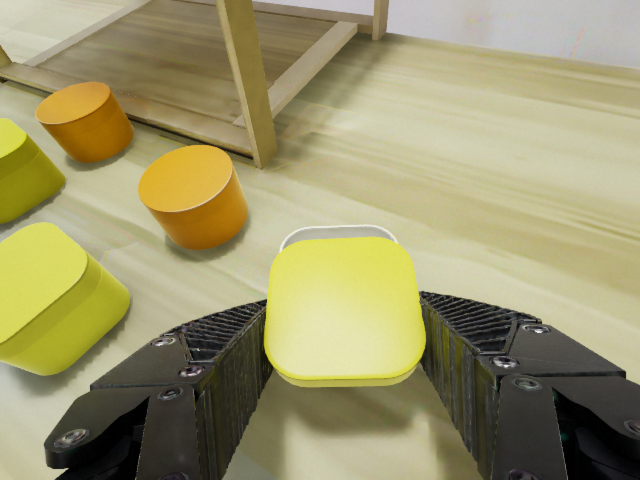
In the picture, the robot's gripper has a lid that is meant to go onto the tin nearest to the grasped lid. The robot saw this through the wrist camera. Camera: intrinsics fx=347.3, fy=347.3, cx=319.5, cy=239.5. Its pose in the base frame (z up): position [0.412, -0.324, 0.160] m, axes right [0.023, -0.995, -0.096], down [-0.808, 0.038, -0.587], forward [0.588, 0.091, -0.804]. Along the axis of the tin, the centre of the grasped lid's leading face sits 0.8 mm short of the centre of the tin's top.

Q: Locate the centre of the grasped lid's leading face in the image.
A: (342,311)
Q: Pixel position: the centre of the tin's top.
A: (338,274)
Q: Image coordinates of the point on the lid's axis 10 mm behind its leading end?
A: (341,300)
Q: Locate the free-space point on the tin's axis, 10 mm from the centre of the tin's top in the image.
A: (337,261)
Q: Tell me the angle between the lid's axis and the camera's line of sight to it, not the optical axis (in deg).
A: 23.0
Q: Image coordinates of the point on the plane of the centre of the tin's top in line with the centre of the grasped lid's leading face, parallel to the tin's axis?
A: (343,312)
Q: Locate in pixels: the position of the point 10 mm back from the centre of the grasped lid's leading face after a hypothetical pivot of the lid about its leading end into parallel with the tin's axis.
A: (341,300)
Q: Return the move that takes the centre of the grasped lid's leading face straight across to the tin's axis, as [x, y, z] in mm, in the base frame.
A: [17.3, 1.7, 0.0]
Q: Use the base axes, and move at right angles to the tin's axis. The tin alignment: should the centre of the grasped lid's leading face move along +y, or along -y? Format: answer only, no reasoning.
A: +y
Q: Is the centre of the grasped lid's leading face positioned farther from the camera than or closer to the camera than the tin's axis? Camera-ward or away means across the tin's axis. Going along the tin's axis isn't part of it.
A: closer
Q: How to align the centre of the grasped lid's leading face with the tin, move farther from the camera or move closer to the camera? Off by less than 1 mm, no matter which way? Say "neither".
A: farther
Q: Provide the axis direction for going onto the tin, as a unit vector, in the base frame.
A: [0.00, 0.00, -1.00]
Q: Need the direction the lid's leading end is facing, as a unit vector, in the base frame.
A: [0.03, 0.01, -1.00]
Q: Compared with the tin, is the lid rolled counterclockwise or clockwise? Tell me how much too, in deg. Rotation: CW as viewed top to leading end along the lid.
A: 1.1° counterclockwise
